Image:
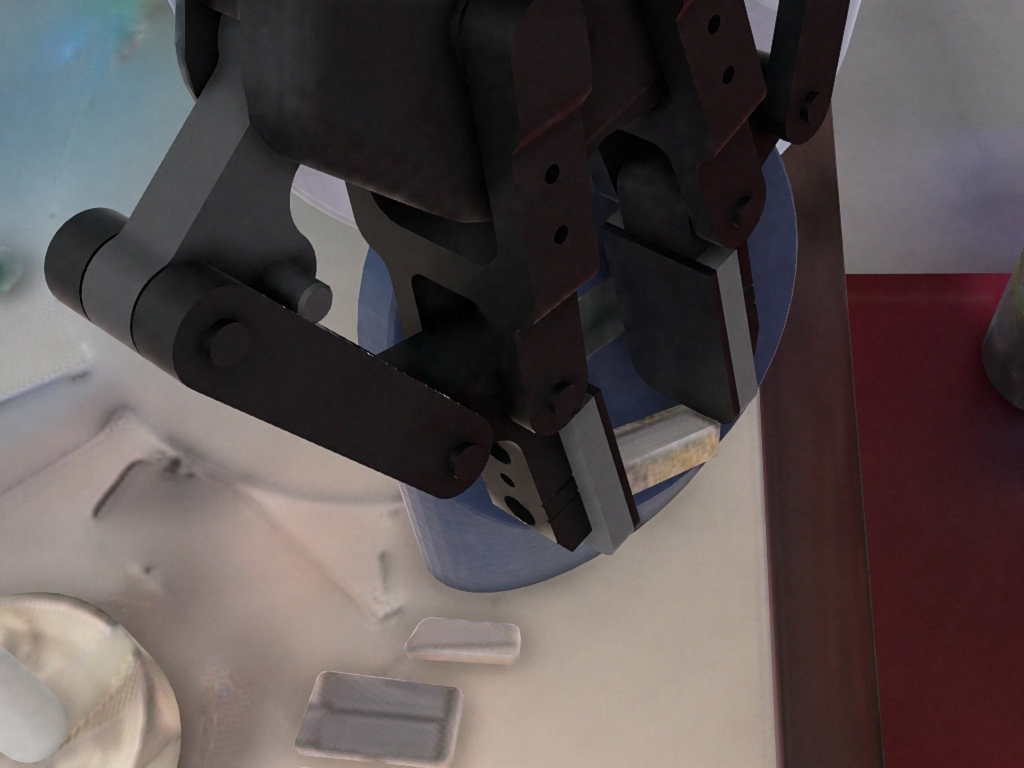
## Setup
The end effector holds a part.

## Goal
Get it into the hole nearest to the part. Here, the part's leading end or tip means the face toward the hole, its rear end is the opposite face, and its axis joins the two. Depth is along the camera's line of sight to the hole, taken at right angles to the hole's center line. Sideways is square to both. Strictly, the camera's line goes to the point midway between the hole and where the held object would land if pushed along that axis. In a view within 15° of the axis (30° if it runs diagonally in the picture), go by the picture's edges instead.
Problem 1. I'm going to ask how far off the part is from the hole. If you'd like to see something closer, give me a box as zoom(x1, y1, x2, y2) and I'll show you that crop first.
zoom(290, 130, 840, 680)
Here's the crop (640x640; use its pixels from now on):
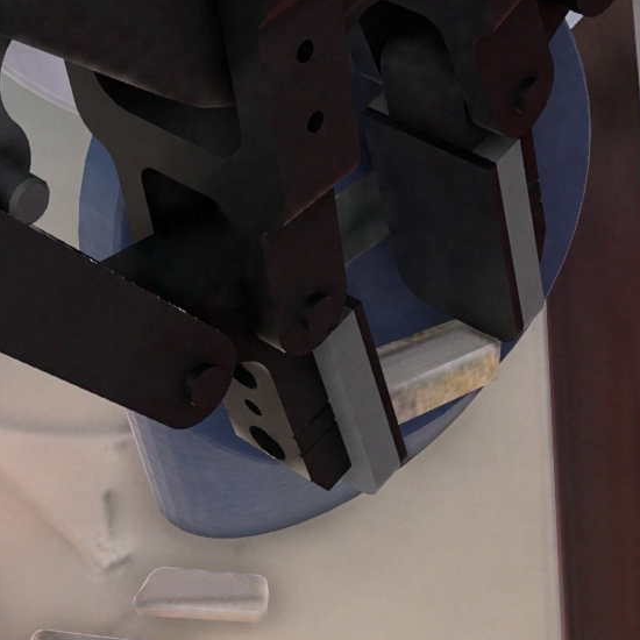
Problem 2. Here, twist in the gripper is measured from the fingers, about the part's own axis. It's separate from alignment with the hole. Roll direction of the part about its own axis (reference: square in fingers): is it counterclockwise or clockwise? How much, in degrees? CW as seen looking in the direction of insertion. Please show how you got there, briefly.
Across its leading end, its midline runs from [390, 375] to [392, 338]
Square in the fingers, that would run from [396, 370] to [385, 342]
So it's rolled about 27° clockwise
Answer: clockwise, 27°
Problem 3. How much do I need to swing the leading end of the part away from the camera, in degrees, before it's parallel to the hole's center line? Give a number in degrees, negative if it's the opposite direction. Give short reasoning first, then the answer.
If it were straight, the part would be seen about 43° from end-on
It's seen about 53° from end-on
Its rear end leans 53 - 43 = 10° farther from the camera, so its leading end points closer to the camera
Answer: 10
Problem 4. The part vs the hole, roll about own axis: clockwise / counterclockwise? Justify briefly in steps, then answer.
Across its leading end, its midline runs from [390, 375] to [392, 338]
Matched to the hole, that would run from [396, 370] to [385, 342]
So it's rolled about 26° clockwise
Answer: clockwise
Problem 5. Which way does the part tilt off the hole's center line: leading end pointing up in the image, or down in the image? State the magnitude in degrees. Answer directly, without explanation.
down, 6°
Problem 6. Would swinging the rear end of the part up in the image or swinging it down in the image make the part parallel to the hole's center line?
down
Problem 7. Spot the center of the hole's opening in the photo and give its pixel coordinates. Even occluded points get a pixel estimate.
[372, 208]
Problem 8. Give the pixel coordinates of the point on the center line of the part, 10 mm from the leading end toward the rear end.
[441, 381]
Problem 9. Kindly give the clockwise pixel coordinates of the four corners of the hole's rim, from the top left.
[280, 240], [437, 124], [458, 178], [306, 293]
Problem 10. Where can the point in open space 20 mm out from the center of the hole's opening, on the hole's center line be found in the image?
[450, 252]
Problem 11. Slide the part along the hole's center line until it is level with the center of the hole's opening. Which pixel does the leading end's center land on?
[327, 314]
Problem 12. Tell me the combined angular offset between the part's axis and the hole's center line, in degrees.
11°
